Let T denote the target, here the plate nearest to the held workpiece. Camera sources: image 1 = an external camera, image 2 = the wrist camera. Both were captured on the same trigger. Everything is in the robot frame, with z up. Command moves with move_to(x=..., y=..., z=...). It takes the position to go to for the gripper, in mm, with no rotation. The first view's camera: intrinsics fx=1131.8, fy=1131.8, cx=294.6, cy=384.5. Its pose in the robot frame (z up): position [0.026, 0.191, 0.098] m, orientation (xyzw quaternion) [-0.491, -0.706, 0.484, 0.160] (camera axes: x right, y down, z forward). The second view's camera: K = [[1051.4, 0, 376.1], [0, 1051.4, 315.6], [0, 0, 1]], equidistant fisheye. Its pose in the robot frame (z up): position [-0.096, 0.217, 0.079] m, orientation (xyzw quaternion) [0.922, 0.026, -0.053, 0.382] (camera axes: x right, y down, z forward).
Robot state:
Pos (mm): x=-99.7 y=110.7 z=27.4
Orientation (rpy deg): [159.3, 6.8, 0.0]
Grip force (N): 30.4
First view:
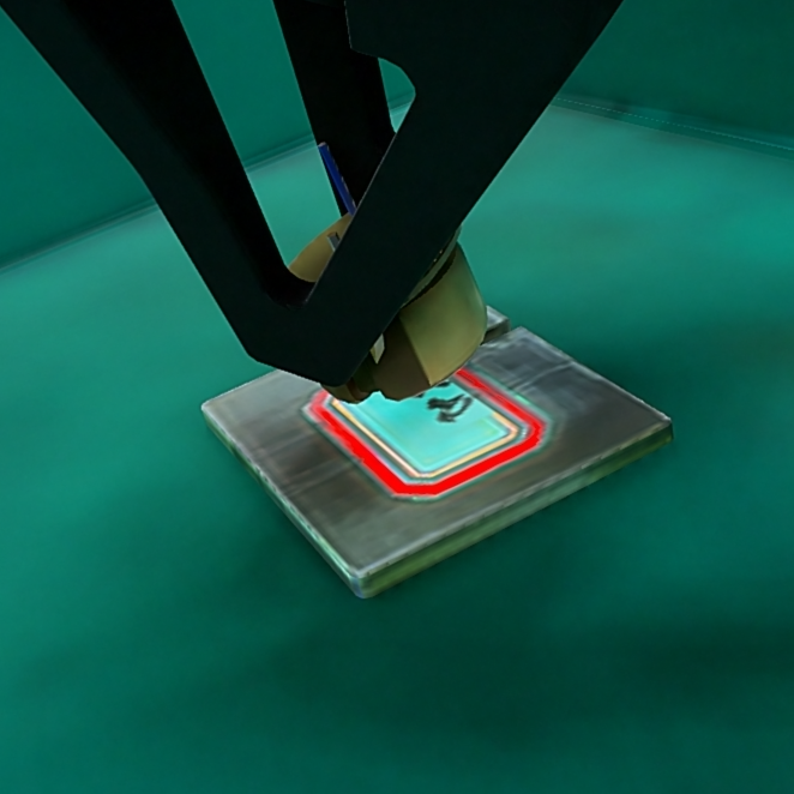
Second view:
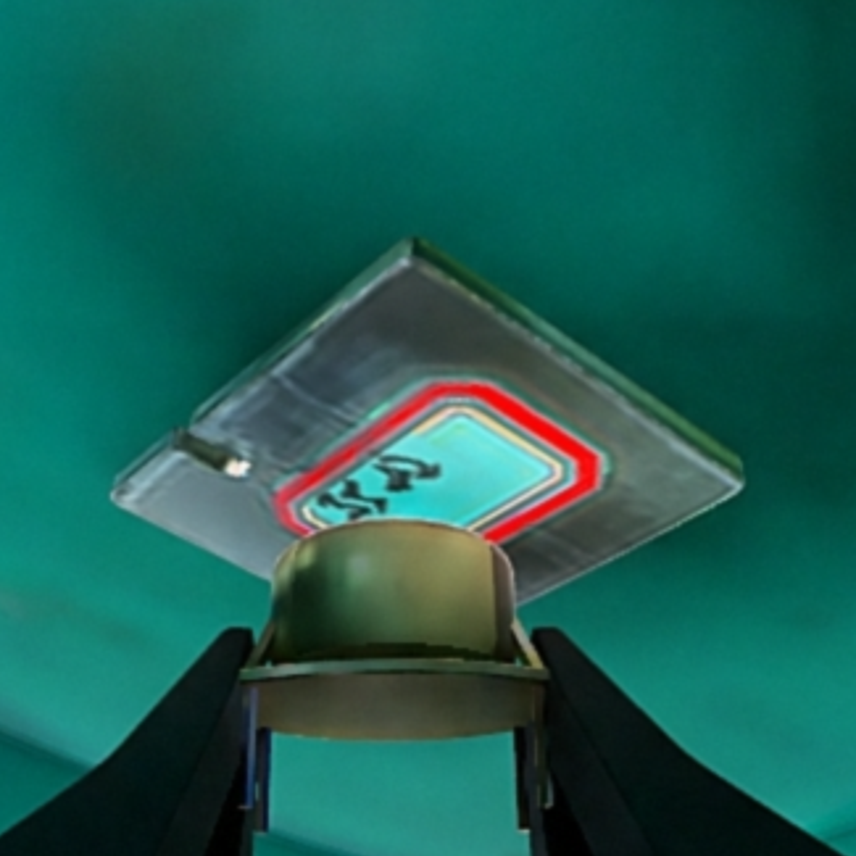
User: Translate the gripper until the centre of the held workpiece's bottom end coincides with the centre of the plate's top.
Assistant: move_to(x=-98.7, y=110.8, z=19.3)

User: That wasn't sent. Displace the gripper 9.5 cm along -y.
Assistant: move_to(x=-99.7, y=15.7, z=27.4)
